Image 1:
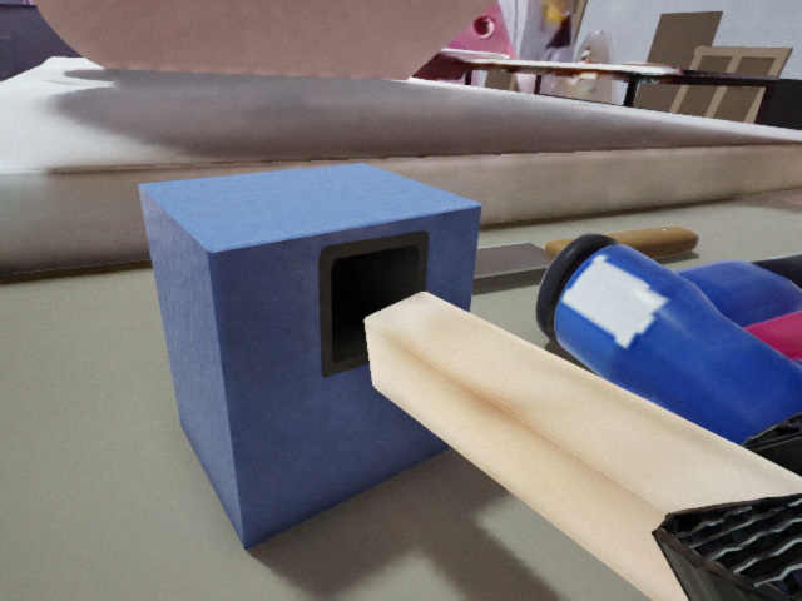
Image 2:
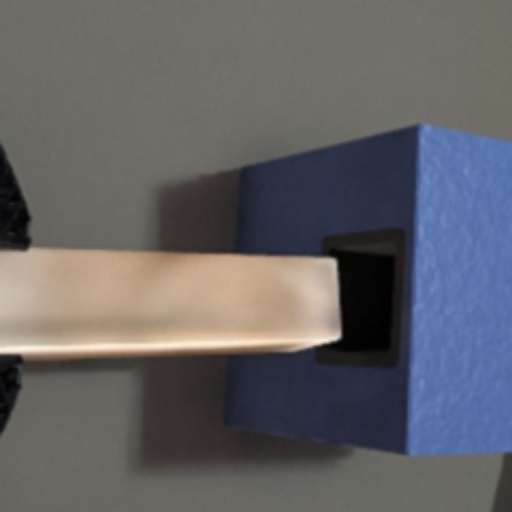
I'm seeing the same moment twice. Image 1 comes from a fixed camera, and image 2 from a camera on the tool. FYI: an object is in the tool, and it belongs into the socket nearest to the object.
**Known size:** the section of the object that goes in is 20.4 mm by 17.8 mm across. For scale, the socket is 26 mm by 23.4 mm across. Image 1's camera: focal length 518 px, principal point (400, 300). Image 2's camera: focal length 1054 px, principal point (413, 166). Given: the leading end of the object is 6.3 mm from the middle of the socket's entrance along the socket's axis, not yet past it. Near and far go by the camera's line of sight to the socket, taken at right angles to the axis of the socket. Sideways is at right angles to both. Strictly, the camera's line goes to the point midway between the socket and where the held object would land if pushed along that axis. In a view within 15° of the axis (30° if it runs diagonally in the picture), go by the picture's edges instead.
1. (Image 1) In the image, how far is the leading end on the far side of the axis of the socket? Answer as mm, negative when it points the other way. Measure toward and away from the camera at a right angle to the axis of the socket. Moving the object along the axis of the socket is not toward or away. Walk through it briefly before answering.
Image 1: leading end at (397, 337), socket at (376, 303)
Image 2: leading end at (317, 305), socket at (358, 298)
Let g be the gap along the axis, d the offset away from image 1's camera, and s the offset downward in image 1
s ≈ 3.6 mm
In image 1 it looks 8.4 mm out along the axis: 0.67 g + 0.74 d - 0.02 s = 8.4
In image 2 it looks 2.2 mm across the axis (down is positive): 0.78 d - 0.63 s = 2.2
Solving: g = 6.3 mm, d = 5.7 mm
Answer: 5.7

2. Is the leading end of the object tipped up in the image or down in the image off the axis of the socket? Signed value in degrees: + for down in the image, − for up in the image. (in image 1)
2

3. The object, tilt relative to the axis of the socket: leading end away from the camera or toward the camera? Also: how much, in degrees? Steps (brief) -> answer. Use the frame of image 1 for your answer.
If it were straight, the object would be seen about 46° from end-on
It's seen about 49° from end-on
Its rear end leans 49 - 46 = 3° away from the camera, so its leading end points toward the camera
Answer: toward, 3°

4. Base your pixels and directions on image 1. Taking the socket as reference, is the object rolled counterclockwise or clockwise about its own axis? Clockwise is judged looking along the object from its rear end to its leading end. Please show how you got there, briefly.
Across its leading end, its midline runs from (366, 353) to (425, 321)
Matched to the socket, that would run from (366, 348) to (425, 326)
So it's rolled about 9° counterclockwise
Answer: counterclockwise
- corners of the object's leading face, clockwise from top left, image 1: (361, 316), (423, 286), (427, 354), (371, 387)
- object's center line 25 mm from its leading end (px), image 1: (476, 389)
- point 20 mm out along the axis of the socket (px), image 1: (430, 340)
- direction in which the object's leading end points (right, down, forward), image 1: [-0.63, -0.37, 0.68]
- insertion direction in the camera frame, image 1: [-0.59, -0.37, 0.72]
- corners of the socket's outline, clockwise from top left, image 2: (328, 248), (396, 241), (391, 353), (322, 351)
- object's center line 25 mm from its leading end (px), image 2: (213, 305)
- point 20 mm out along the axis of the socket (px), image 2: (279, 292)
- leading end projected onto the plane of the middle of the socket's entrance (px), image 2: (341, 307)
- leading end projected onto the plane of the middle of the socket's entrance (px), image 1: (381, 325)

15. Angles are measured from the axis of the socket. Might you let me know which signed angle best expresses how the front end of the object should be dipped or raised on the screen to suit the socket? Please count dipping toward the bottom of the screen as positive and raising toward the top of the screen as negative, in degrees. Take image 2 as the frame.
+3°

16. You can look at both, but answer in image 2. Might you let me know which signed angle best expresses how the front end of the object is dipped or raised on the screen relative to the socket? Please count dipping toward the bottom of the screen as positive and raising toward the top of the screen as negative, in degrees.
-3°
